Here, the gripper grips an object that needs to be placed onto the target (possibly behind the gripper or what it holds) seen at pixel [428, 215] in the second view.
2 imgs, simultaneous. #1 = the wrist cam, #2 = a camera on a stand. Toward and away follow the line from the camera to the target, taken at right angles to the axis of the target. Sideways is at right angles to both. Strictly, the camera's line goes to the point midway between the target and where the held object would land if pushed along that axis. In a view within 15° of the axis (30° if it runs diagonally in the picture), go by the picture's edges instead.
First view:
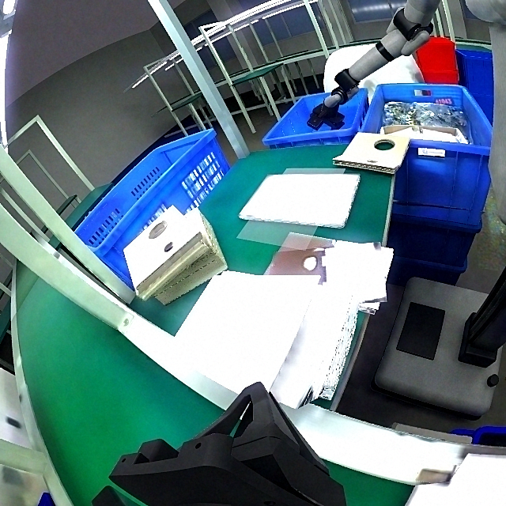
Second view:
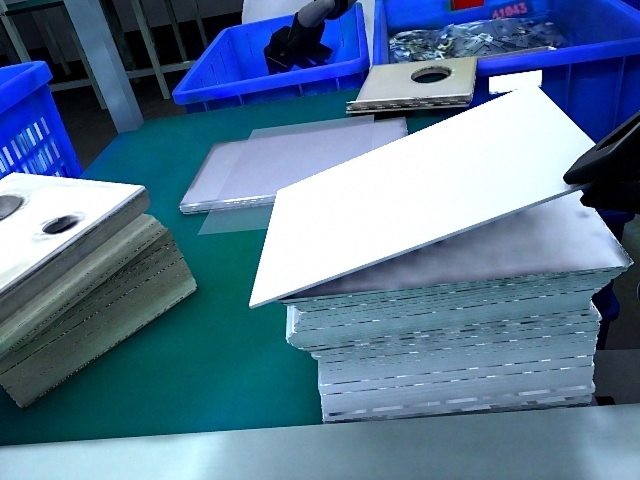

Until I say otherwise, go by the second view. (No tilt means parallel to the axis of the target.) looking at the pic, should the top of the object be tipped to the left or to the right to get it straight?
right
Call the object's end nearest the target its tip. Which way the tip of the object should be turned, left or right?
It should be turned to the left.
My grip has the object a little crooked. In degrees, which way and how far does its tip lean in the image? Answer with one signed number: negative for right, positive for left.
-16°
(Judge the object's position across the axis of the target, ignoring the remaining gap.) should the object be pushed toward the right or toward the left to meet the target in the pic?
toward the right
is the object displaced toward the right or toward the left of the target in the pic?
toward the left
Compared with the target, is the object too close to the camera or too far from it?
Too close
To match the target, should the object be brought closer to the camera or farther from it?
Farther
